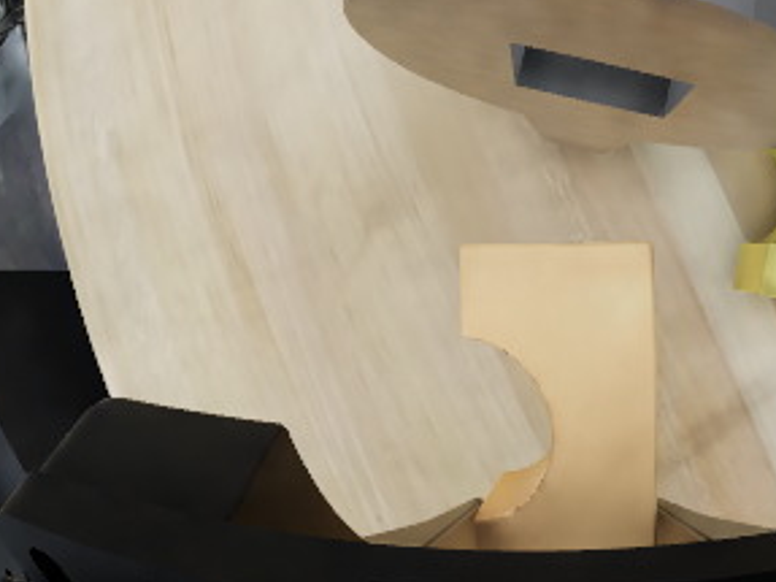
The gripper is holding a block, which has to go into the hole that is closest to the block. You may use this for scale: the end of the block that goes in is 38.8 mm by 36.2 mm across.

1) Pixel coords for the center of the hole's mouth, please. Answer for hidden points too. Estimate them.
(596, 84)
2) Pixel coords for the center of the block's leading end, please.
(562, 243)
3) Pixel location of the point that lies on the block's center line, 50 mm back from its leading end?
(566, 461)
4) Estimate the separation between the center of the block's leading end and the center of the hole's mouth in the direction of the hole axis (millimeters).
37.0 mm
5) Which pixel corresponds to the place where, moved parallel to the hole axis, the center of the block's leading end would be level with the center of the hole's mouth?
(597, 84)
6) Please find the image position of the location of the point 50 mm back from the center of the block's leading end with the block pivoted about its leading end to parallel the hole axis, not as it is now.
(514, 455)
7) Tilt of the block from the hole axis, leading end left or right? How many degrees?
Left, 13°
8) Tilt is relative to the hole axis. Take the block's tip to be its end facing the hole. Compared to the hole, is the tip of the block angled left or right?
Left.
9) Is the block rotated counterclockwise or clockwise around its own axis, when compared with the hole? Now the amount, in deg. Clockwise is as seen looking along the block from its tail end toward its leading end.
Counterclockwise, 7°
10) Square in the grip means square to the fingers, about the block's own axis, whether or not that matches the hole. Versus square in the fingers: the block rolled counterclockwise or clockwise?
Counterclockwise
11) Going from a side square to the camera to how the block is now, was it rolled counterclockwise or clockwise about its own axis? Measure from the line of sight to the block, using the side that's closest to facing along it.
Counterclockwise
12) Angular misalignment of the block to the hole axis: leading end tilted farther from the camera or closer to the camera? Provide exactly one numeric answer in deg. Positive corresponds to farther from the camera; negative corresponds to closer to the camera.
0
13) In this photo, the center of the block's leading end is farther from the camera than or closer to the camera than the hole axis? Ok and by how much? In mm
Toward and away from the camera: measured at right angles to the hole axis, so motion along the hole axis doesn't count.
Unclear from this view: somewhere between 5.0 mm closer and 6.0 mm farther. A closer look or another angle would help.
